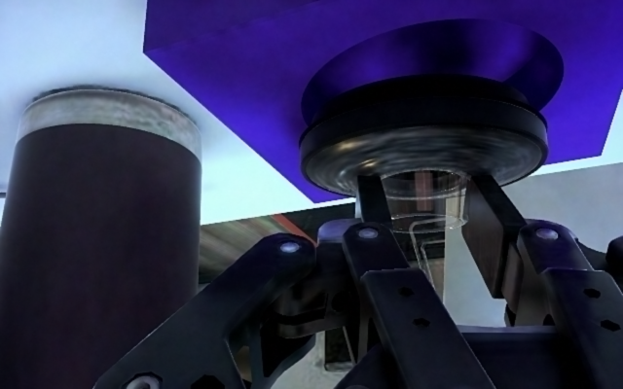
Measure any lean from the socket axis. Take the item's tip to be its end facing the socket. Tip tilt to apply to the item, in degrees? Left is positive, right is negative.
+3.5°
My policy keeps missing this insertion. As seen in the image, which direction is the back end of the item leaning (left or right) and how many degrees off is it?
Left, 3.5 degrees
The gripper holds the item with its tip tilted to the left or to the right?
The tip is tilted to the right.
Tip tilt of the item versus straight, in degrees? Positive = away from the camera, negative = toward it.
-4.4°
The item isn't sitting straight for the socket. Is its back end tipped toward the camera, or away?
Away
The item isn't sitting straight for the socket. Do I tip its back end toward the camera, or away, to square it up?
Toward
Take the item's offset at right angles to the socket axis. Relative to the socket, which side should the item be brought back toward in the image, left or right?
Right
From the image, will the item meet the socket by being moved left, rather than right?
No
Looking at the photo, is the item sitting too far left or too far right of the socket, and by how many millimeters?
Too far left, 4 mm
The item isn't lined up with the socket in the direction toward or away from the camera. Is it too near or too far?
Too far
